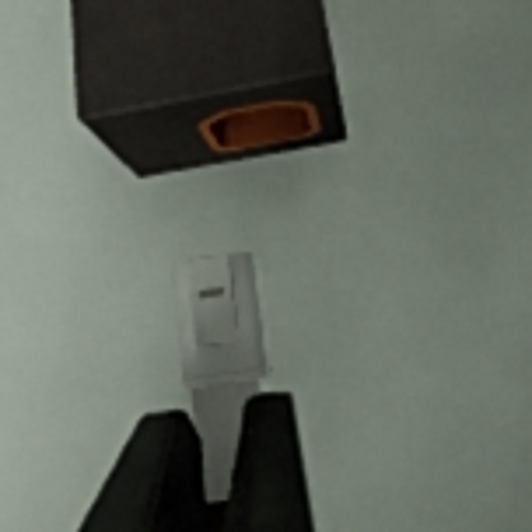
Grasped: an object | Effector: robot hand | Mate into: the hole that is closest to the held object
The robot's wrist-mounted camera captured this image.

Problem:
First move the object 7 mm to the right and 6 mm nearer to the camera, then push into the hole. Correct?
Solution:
Yes. It's already straight, so go ahead.
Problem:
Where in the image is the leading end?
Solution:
[216, 262]
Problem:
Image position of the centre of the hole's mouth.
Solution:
[260, 128]
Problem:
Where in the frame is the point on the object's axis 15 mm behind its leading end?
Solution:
[230, 391]
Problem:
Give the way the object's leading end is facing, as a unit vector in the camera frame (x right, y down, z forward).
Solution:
[-0.11, -0.93, 0.34]
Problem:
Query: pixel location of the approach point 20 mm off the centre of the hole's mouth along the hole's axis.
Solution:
[284, 293]
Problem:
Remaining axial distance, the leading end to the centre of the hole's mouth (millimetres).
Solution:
14 mm
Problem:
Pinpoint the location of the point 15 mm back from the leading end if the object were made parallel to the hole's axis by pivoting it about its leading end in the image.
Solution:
[230, 391]
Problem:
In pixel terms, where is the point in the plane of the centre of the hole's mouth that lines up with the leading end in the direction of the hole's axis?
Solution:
[204, 153]
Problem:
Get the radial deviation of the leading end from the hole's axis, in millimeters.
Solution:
9 mm
